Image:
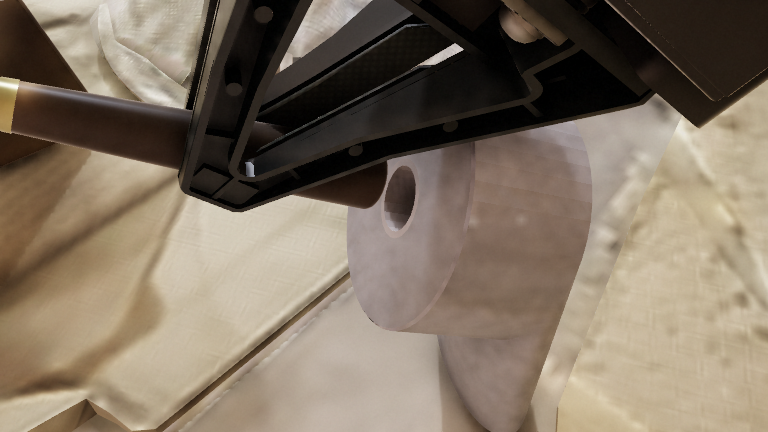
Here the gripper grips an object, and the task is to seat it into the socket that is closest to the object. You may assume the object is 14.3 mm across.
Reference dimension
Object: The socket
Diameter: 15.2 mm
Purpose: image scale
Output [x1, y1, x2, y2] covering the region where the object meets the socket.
[260, 100, 510, 350]
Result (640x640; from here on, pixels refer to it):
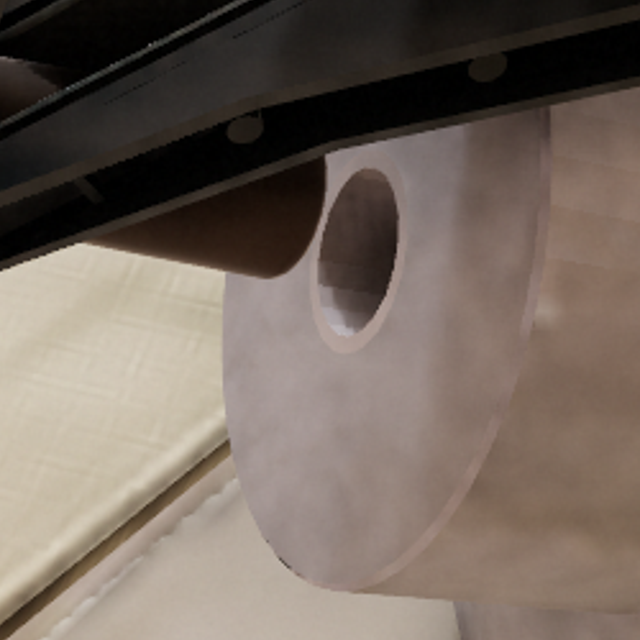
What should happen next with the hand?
Move the object 3.5 mm down in the image and 4.1 mm away from the camera. Then guide it straight in.
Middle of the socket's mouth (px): (356, 251)
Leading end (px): (296, 200)
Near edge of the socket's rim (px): (396, 259)
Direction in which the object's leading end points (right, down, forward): [0.89, 0.15, 0.43]
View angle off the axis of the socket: 63 degrees
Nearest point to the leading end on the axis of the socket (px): (270, 236)
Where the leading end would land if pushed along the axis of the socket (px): (384, 216)
